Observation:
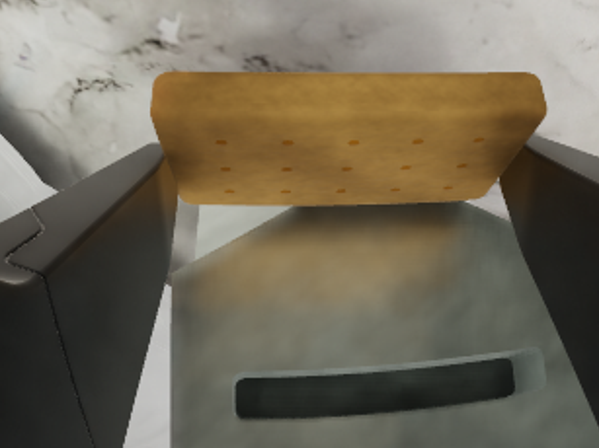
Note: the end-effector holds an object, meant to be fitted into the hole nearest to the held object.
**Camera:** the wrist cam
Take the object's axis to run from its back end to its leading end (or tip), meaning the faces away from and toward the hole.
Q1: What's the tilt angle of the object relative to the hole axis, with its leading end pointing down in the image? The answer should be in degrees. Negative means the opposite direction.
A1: 1
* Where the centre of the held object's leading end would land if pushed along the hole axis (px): (331, 203)
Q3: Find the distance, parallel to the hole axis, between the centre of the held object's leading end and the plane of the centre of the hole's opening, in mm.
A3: Can't tell exactly from nearly end-on: roughly 0 to 10 mm. A side view would help.
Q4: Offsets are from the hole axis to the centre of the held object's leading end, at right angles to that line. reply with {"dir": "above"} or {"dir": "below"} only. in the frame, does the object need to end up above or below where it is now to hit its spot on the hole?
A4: {"dir": "below"}
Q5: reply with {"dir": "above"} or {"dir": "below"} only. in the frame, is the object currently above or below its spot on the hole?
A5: {"dir": "above"}
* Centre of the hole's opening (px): (396, 387)
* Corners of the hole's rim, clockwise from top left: (231, 371), (541, 345), (547, 390), (232, 420)
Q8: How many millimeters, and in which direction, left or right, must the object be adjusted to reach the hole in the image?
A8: 11.4 mm, right
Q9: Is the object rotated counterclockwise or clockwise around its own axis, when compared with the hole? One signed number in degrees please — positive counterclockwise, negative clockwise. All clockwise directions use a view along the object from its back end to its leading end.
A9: -1
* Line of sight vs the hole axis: 12°
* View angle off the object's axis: 23°
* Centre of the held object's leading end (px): (335, 189)
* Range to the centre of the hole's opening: 12.5 cm
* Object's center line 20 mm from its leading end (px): (349, 143)
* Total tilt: 1°
